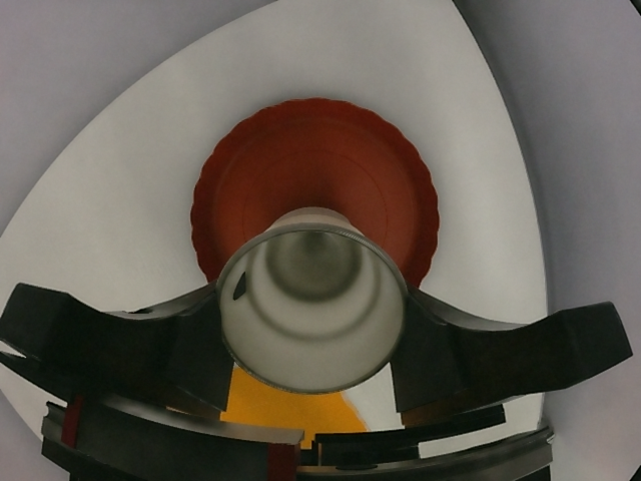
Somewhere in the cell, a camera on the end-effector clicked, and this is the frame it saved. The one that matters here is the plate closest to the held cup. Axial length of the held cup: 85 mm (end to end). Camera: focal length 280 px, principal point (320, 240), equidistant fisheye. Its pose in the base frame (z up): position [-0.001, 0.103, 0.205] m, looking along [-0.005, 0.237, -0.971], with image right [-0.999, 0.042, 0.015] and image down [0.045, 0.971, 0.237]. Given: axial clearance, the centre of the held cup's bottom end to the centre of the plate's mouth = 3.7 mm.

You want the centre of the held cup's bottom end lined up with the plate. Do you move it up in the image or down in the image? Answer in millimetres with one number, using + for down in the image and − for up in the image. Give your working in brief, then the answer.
Leading end at (313, 257), plate at (314, 230)
Gap along the axis ≈ 3.7 mm
Pushed straight in, it lands at (313, 256)
Its miss has a component of 25.4 px down in the image
Scale that way ≈ 1.45 px/mm
Offset = 25.4 / 1.45 = 17.5 mm
Final answer: -17.5
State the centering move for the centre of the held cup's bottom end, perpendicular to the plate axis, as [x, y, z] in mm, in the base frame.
[-1.7, -17.4, 0.0]
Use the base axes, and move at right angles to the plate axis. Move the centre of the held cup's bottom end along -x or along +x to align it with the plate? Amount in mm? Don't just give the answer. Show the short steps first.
Move right ≈ 1.0 mm, along [-1.00, 0.04, 0.00]
Move down in the image ≈ -17.5 mm, along [0.04, 1.00, 0.00]
x: 1.0 × -1.0 + -17.5 × 0.04 = -1.7 mm
Final answer: -x, 1.7 mm
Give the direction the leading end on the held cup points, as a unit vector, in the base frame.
[0.00, -0.01, -1.00]
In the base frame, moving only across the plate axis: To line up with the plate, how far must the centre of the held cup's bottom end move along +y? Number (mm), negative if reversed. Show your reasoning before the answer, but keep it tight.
Move right ≈ 1.0 mm, along [-1.00, 0.04, 0.00]
Move down in the image ≈ -17.5 mm, along [0.04, 1.00, 0.00]
y: 1.0 × 0.04 + -17.5 × 1.0 = -17.5 mm
Final answer: -17.5
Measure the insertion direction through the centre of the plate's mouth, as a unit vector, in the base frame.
[0.00, 0.00, -1.00]
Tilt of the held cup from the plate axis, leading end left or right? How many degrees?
0 deg
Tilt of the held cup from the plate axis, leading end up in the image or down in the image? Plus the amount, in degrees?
Up, 1 deg
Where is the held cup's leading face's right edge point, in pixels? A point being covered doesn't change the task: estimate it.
(359, 257)
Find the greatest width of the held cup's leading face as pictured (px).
93 px
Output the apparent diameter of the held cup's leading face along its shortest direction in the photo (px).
88 px
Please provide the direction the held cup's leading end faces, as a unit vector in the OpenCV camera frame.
[-0.01, -0.25, 0.97]
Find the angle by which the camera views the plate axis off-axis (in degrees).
12 deg
